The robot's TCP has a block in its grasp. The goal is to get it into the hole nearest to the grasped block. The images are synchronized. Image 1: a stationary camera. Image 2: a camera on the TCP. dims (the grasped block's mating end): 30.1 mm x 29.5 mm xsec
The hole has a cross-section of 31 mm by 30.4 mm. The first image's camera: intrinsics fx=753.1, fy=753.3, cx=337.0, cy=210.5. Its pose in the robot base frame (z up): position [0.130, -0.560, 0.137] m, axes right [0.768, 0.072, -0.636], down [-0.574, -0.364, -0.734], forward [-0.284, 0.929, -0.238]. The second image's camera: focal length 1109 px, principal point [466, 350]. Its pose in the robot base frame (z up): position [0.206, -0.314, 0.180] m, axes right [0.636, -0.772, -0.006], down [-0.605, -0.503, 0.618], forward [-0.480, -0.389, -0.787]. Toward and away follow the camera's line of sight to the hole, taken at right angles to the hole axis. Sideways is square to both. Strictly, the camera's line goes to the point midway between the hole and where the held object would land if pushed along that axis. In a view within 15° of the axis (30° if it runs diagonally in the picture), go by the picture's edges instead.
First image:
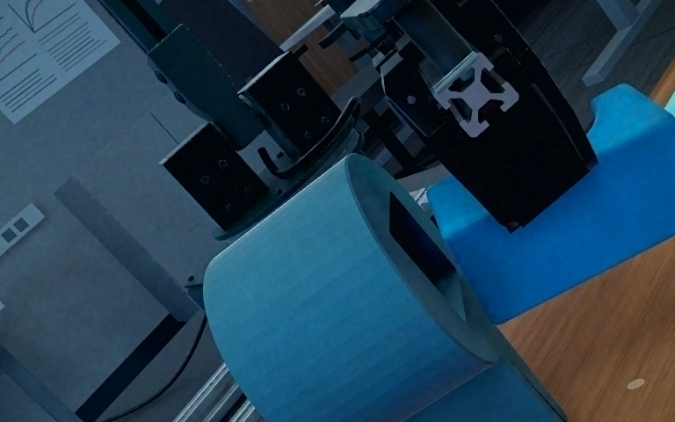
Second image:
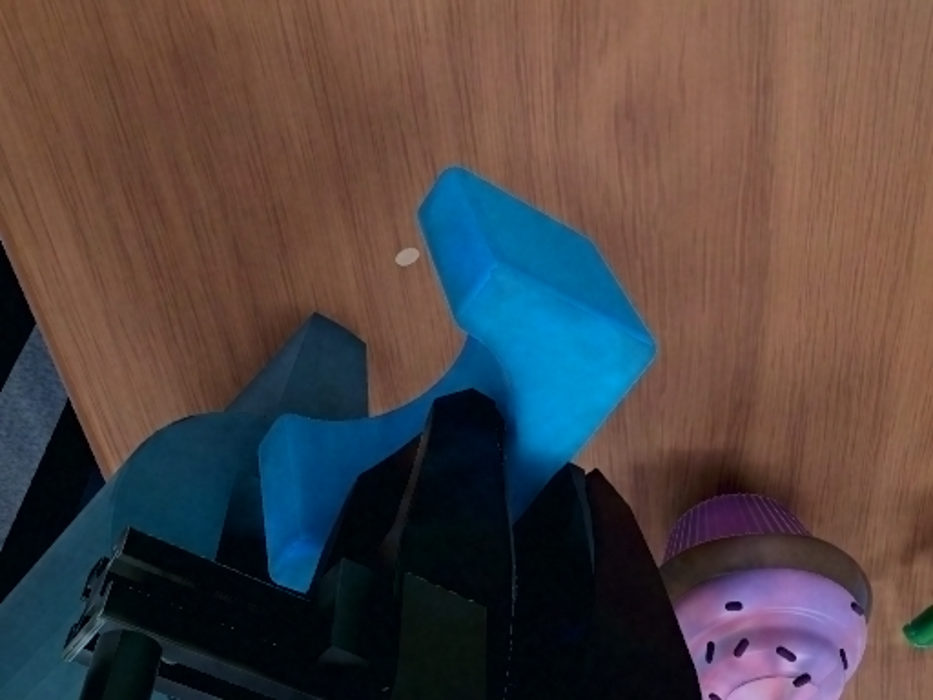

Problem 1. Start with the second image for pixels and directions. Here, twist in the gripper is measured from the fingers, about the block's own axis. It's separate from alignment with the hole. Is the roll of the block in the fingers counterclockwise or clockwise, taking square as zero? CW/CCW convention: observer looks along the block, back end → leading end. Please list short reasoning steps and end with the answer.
Across its leading end, its midline runs from [258, 513] to [414, 568]
Square in the fingers, that would run from [258, 506] to [415, 575]
So it's rolled about 7° counterclockwise
Answer: counterclockwise
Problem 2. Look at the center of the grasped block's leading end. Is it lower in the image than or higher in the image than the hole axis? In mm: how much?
higher, 0.9 mm
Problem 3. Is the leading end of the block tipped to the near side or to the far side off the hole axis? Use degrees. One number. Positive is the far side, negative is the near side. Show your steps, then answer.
If it were straight, the block would be seen about 50° from end-on
It's seen about 57° from end-on
Its back end leans 57 - 50 = 7° to the far side, so its leading end points to the near side
Answer: -7
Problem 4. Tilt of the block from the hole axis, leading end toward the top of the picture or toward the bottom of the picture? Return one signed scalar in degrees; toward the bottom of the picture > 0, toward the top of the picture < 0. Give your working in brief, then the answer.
Leading end at [339, 542]
50 mm back along its center line: [526, 302]
If it were straight, that would be at [553, 349]
The difference has a component of 53.7 px toward the top of the picture
At about 7.23 px/mm, that's 53.7 / 7.23 = 7.4 mm
Its back end leans asin(7.4 / 50) = 9° that way, so its leading end points toward the bottom of the picture
Answer: +9
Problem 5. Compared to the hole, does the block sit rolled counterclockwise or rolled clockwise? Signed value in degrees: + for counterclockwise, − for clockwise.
+8
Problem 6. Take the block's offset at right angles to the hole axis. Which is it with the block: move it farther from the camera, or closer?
Move it closer to the camera, 5.3 mm.
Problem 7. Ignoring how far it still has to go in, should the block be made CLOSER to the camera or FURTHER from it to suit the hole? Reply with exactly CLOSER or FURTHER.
CLOSER
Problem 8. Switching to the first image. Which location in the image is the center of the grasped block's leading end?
[457, 256]
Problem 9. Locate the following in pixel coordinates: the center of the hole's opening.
[426, 253]
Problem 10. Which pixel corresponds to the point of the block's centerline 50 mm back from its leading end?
[638, 165]
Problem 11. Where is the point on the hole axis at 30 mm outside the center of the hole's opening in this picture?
[522, 186]
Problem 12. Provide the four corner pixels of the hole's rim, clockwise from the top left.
[389, 189], [457, 269], [466, 323], [389, 233]
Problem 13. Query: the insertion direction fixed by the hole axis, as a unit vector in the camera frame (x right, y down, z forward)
[-0.77, 0.57, 0.28]
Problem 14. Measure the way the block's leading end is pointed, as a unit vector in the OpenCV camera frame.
[-0.87, 0.46, 0.17]
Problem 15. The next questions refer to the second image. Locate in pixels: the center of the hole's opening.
[304, 581]
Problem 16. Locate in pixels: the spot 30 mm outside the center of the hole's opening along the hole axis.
[422, 475]
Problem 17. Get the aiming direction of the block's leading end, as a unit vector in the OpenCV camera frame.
[-0.57, 0.74, 0.36]
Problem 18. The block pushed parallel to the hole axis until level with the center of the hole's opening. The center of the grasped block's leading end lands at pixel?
[317, 561]
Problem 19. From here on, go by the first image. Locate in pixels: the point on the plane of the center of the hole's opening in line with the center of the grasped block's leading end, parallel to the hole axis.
[438, 269]
